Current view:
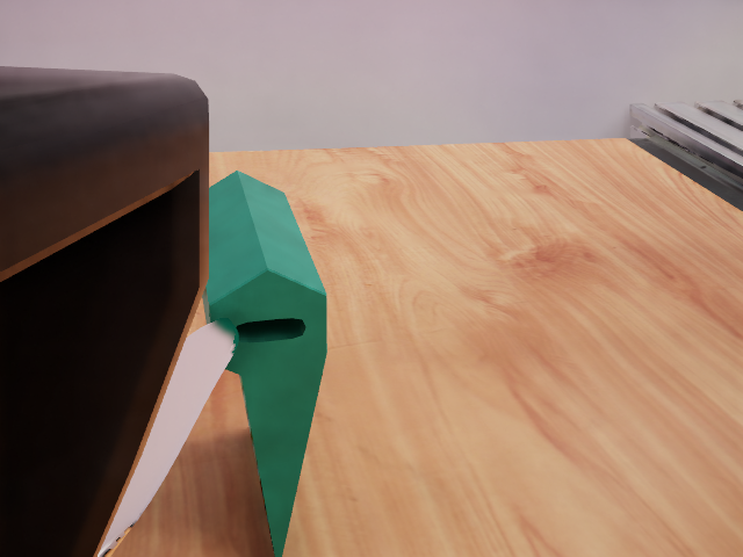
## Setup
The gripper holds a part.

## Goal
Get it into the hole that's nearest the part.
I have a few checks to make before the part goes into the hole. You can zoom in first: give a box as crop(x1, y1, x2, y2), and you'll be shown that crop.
crop(50, 190, 360, 500)
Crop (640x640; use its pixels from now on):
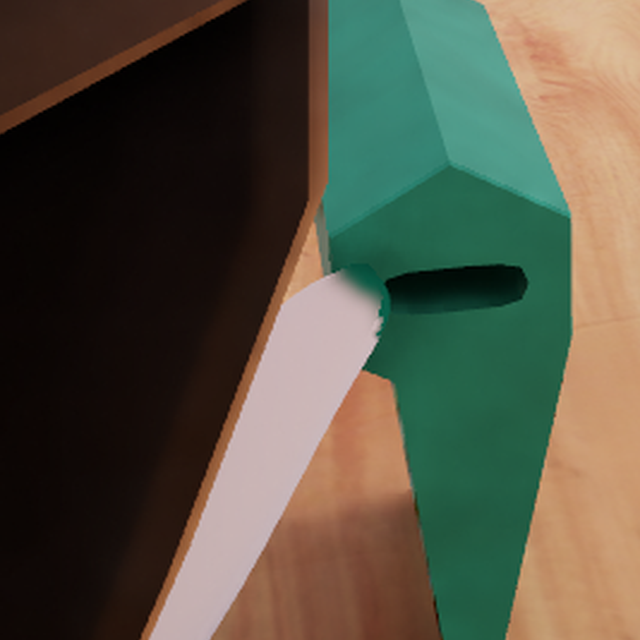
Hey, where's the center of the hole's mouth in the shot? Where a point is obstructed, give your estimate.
(454, 289)
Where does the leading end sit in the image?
(361, 268)
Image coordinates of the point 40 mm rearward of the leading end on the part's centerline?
(248, 436)
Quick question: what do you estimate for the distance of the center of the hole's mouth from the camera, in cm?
20.3 cm
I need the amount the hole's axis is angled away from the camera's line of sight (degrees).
28.5°
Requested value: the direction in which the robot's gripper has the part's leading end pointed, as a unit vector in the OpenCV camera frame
[0.08, -0.29, 0.95]
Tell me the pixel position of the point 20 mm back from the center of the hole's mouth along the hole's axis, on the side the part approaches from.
(482, 391)
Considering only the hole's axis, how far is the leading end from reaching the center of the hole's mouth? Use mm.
1.8 mm
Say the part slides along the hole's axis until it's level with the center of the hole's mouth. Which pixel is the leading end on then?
(359, 259)
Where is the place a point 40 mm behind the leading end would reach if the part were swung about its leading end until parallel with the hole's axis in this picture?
(404, 495)
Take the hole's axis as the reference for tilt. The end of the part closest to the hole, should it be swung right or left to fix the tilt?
It should be swung left.
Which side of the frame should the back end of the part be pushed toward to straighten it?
Right
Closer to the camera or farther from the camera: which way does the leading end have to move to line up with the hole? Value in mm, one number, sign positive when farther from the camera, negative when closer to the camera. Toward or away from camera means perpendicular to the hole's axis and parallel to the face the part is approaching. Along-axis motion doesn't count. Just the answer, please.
5.7
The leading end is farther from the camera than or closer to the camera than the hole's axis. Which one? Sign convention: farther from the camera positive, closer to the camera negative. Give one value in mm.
-5.7
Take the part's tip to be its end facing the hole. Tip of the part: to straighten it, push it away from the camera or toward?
Toward
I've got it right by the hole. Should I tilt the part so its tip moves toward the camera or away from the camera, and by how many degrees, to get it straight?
Tip toward the camera, 11.1°
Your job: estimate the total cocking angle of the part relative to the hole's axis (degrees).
18.9°
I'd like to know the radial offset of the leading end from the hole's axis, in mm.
10.1 mm
